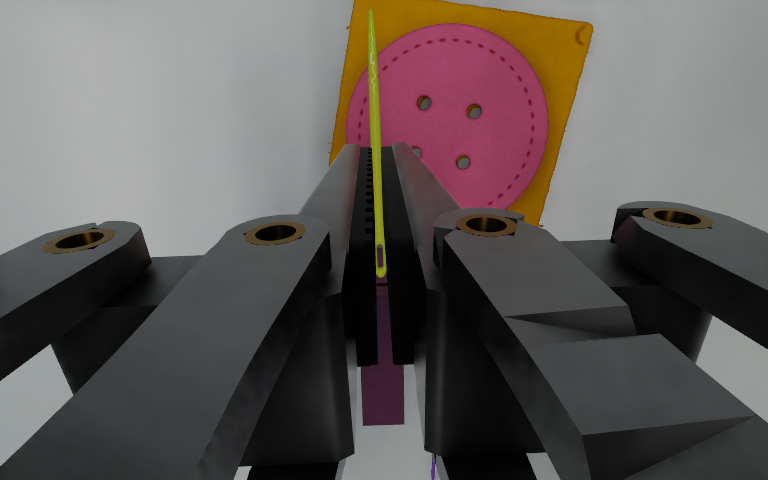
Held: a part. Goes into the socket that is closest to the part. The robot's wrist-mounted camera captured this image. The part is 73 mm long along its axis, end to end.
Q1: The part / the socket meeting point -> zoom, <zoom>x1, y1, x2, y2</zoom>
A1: <zoom>290, 160, 470, 340</zoom>
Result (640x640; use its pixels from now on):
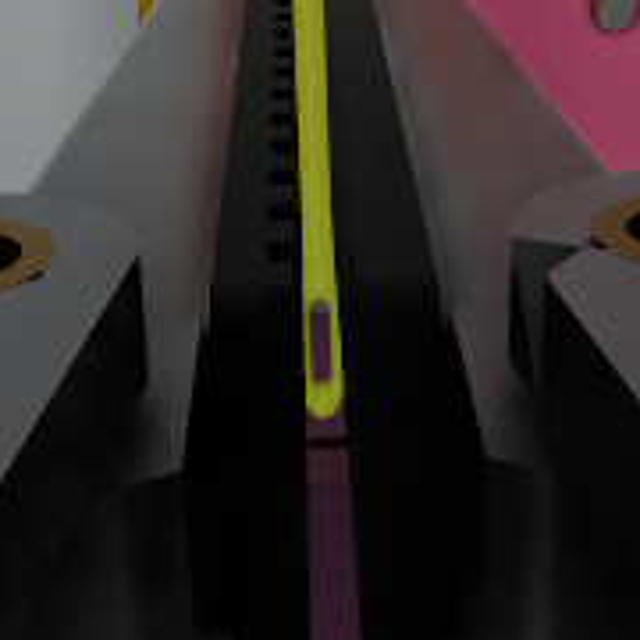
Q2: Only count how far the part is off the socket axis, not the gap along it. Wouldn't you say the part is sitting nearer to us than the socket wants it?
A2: Yes
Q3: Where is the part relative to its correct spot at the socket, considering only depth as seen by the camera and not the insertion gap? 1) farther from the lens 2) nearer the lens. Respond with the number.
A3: 2
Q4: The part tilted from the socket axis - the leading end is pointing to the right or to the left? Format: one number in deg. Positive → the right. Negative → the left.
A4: 1
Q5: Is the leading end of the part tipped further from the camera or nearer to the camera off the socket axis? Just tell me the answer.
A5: Further
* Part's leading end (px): [323, 415]
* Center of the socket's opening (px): [332, 442]
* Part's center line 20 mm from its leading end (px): [315, 209]
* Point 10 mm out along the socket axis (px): [330, 338]
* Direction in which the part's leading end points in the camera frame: [0.03, 0.88, 0.48]
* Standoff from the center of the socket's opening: 4.7 mm
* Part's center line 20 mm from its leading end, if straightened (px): [317, 189]
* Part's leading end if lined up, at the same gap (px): [331, 394]
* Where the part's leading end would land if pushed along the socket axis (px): [324, 466]
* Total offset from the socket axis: 6.3 mm
